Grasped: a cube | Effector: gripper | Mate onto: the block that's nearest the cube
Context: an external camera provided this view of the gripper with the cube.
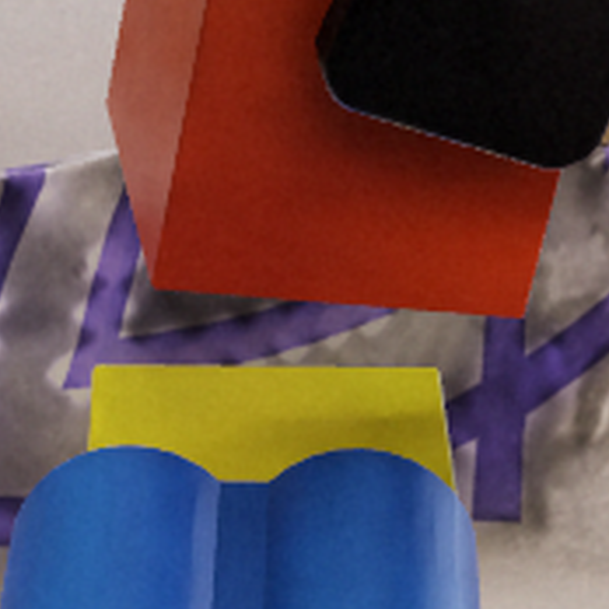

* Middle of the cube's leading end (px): (308, 209)
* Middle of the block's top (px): (269, 439)
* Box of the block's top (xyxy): [82, 361, 464, 525]
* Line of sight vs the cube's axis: 62°
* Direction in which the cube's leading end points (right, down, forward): [-0.19, 0.84, 0.51]
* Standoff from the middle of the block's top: 19.7 mm
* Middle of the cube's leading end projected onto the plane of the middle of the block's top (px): (303, 436)
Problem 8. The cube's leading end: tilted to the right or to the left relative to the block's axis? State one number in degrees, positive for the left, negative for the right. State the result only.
10
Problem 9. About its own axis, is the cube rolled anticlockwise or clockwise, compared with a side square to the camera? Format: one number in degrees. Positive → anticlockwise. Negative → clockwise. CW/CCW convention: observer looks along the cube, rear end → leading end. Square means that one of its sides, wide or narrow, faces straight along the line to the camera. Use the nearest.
15
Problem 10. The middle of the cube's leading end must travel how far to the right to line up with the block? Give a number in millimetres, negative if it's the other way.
-2.7
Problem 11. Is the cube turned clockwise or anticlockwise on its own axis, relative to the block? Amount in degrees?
Anticlockwise, 8°
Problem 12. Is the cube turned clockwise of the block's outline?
No.
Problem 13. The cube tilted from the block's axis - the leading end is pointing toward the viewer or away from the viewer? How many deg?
Away, 6°
